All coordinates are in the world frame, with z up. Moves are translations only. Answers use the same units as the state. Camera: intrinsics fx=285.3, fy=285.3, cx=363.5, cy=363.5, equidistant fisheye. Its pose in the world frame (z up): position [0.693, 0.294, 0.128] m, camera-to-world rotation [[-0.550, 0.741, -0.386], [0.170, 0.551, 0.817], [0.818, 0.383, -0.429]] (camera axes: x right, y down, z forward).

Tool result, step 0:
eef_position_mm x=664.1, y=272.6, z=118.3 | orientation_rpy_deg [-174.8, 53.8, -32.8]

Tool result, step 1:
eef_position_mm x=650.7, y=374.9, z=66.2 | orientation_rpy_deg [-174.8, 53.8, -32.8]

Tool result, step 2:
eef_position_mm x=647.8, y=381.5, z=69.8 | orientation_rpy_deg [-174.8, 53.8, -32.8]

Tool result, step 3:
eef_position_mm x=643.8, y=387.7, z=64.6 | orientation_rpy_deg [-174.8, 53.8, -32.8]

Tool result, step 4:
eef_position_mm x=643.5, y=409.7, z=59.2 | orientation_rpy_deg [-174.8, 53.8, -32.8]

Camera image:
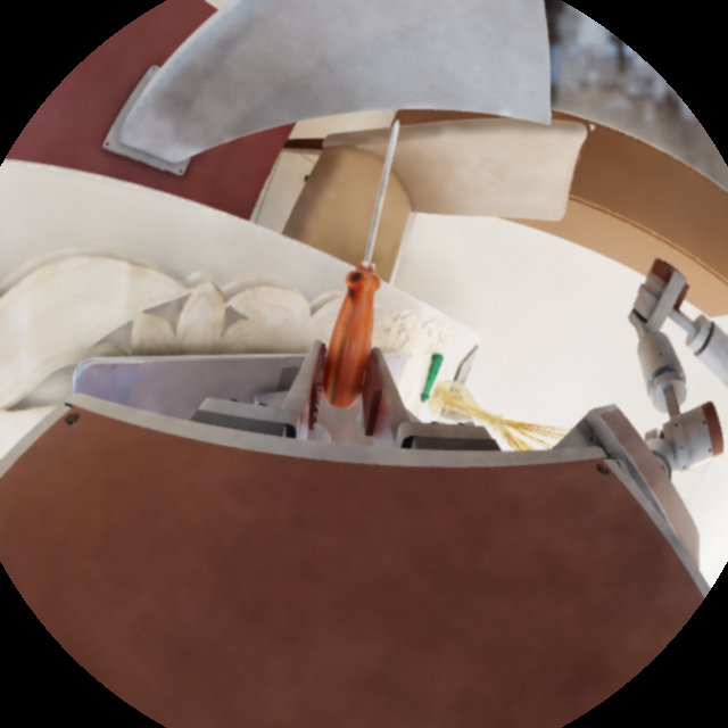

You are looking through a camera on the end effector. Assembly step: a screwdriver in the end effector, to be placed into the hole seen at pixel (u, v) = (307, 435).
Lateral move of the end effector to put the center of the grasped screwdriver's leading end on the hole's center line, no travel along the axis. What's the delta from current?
x=11.5, y=-8.8, z=-5.9

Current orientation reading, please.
[-174.8, 53.8, -32.8]
